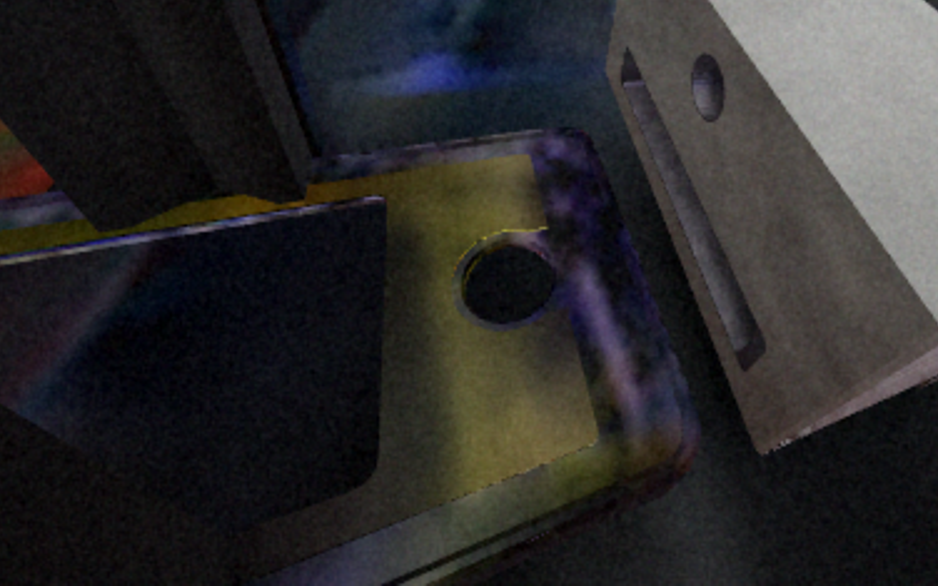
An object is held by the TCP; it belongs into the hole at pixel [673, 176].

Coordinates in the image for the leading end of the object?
[631, 257]

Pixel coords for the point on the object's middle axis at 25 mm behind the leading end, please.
[442, 305]

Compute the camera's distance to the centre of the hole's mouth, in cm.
8.2 cm

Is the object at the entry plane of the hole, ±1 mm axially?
no

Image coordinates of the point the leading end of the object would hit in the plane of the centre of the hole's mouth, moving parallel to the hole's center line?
[699, 241]

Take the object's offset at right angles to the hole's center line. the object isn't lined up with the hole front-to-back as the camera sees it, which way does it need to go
back, away from the camera

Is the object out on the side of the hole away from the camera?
No

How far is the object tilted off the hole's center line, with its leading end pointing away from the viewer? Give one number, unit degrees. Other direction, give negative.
0

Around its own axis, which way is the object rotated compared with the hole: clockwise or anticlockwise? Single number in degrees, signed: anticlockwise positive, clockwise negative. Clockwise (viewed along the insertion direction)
+5

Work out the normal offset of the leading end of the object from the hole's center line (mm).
11.8
